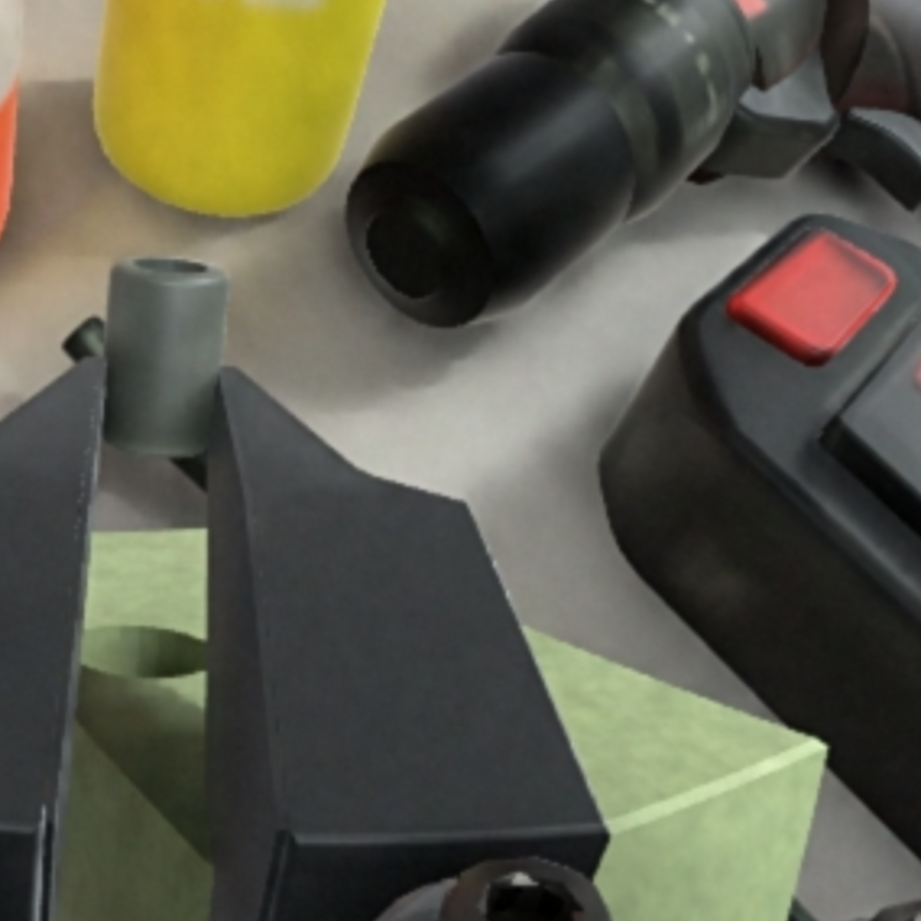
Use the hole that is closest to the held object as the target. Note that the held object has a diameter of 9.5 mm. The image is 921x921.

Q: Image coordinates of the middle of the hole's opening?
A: [140, 650]
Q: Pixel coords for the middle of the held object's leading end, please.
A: [155, 440]
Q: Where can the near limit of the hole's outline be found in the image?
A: [138, 677]
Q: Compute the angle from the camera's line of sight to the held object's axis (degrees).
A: 71°
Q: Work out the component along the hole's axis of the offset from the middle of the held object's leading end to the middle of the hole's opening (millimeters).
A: 16.5 mm
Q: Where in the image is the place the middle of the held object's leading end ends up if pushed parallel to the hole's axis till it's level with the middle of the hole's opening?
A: [140, 629]
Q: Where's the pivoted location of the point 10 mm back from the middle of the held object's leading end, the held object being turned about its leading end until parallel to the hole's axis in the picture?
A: [164, 320]
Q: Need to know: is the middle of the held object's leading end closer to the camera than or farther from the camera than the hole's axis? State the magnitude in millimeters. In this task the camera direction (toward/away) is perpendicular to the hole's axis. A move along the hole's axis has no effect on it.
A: Farther, 5.0 mm
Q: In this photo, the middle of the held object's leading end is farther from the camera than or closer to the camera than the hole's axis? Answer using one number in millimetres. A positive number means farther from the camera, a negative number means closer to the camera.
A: 5.0
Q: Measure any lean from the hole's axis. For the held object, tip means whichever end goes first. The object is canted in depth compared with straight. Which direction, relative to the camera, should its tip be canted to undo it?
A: Toward the camera
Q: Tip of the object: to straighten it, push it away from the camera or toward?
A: Toward
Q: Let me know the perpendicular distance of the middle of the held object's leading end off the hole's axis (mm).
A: 5.1 mm
